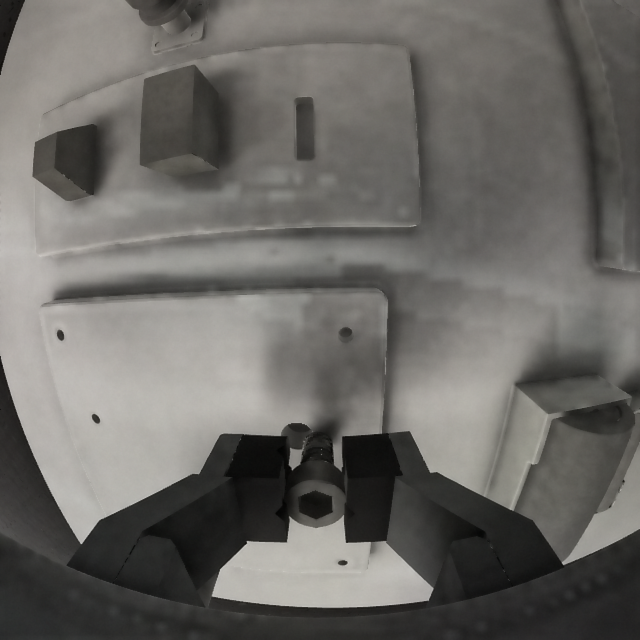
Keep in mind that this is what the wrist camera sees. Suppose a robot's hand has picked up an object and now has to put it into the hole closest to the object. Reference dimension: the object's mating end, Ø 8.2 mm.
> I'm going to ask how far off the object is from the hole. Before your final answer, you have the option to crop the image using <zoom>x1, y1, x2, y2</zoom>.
<zoom>240, 390, 400, 550</zoom>
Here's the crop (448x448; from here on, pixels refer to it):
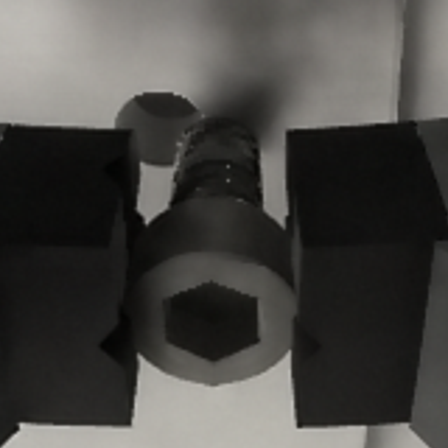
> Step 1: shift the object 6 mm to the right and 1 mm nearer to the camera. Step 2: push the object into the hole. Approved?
Not yet. That move goes the wrong way. Tilt the object's tail end 8° further from the camera, pivoting on its leading end. Shift the object 6 mm to the left and 1 mm nearer to the camera. Then guide it straight in.
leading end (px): (218, 151)
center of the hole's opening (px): (161, 130)
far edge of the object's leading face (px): (213, 186)
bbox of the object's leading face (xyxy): [176, 113, 260, 187]
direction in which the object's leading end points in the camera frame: [0.01, -0.09, 1.00]
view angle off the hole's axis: 34°
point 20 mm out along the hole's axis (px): (137, 263)
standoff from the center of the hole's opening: 1 mm
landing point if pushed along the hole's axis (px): (218, 146)
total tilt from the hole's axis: 9°
